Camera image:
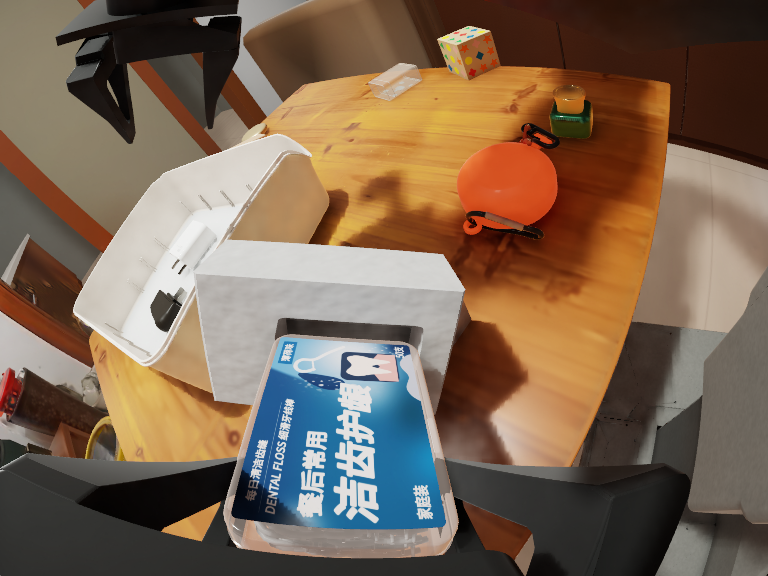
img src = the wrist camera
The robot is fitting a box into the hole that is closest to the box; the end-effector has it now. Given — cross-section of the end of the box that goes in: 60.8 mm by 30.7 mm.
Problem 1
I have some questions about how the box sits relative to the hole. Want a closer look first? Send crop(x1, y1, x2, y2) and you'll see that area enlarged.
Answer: crop(170, 176, 570, 576)
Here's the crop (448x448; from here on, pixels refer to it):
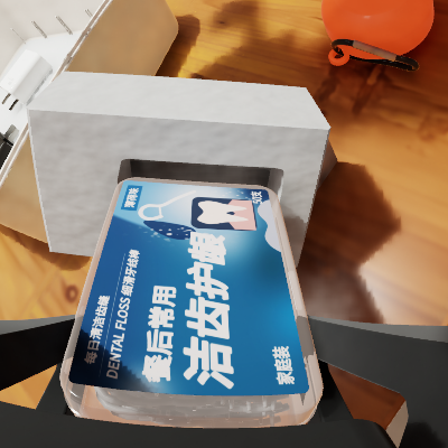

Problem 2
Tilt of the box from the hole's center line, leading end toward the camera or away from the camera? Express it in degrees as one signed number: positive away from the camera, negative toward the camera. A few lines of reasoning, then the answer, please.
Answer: Leading end at (194, 211)
50 mm back along its center line: (192, 312)
If it were straight, that would be at (191, 311)
The difference has a component of 0.6 px away from the camera
At about 2.08 px/mm, that's 0.6 / 2.08 = 0.3 mm
Its back end leans asin(0.3 / 50) = 0° that way
Answer: 0

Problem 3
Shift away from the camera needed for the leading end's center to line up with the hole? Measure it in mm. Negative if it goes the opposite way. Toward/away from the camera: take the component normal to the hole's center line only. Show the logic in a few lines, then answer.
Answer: Leading end at (194, 211), hole at (199, 200)
Gap along the axis ≈ 1.6 mm
Pushed straight in, it lands at (194, 208)
Its miss has a component of 8.3 px away from the camera
Scale that way ≈ 2.07 px/mm
Offset = 8.3 / 2.07 = 4.0 mm
Answer: -4.0

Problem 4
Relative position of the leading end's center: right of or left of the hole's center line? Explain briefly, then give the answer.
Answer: Leading end at (194, 211), hole at (199, 200)
Gap along the axis ≈ 1.6 mm
Pushed straight in, it lands at (194, 208)
Its miss has a component of 3.8 px left
Scale that way ≈ 2.57 px/mm
Offset = 3.8 / 2.57 = 1.5 mm
Answer: Left

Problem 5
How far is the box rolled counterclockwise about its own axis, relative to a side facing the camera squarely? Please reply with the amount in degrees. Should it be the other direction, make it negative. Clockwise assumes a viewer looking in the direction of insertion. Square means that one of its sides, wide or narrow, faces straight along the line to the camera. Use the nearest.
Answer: -1

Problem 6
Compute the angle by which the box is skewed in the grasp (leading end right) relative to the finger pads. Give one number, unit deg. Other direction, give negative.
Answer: 0

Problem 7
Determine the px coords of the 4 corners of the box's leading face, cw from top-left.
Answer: (128, 174), (265, 182), (255, 242), (131, 235)

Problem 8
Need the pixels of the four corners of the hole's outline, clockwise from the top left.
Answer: (116, 157), (286, 168), (273, 236), (120, 227)

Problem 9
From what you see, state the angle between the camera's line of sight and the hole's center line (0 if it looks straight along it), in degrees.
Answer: 35°

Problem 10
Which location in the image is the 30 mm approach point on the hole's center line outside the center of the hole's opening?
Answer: (197, 253)

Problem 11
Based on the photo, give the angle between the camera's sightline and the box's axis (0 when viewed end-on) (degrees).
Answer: 37°

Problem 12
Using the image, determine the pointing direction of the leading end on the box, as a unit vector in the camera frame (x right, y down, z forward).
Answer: [-0.07, -0.43, 0.90]

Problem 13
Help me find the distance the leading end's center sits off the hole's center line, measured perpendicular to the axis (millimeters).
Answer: 4.3 mm
